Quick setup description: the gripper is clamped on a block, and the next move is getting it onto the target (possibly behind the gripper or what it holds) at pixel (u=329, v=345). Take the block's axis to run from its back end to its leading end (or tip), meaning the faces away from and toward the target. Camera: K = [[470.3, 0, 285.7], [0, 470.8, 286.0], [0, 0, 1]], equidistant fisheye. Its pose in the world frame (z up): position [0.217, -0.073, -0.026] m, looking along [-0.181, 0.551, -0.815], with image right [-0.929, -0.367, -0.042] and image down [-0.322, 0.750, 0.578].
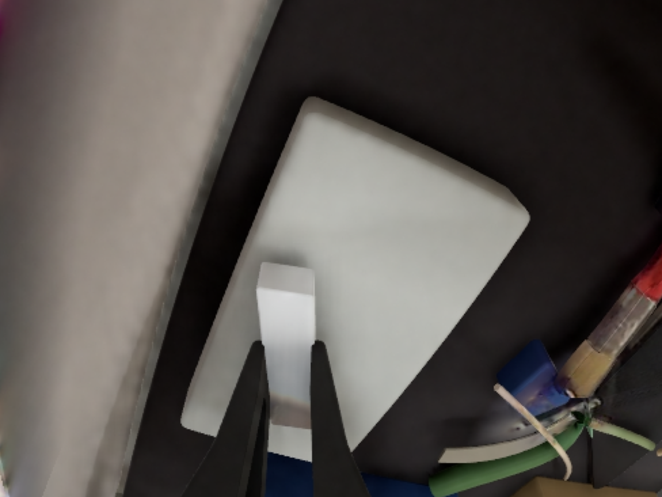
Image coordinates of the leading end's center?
[291, 338]
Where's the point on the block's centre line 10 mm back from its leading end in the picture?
[290, 361]
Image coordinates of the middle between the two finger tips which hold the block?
[289, 347]
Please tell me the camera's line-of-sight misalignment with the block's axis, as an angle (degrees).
41°
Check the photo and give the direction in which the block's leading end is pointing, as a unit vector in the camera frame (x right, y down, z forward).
[0.06, -0.56, 0.83]
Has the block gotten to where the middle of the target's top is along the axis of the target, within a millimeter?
no
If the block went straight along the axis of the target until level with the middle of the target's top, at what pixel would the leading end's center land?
[292, 327]
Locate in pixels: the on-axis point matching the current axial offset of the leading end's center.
[329, 356]
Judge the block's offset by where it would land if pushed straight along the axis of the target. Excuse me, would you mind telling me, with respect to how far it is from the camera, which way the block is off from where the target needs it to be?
Too near the camera
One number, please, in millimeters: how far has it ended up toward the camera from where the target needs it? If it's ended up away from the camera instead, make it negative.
+7.2 mm
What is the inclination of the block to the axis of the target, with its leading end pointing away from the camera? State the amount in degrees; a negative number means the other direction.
1
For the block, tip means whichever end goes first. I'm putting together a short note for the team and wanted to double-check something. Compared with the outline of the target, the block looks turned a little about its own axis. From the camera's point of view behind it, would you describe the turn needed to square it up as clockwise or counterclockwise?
Clockwise
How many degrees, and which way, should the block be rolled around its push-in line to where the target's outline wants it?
24° clockwise.
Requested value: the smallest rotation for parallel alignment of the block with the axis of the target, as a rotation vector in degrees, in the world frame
[-1, -1, 0]
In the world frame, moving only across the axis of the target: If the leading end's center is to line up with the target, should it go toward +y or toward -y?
+y
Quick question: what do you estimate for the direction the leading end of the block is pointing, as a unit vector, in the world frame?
[-0.02, 0.01, -1.00]
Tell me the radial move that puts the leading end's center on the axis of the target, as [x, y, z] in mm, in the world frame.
[-13.4, 2.1, 0.0]
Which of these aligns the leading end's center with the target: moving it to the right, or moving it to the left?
right
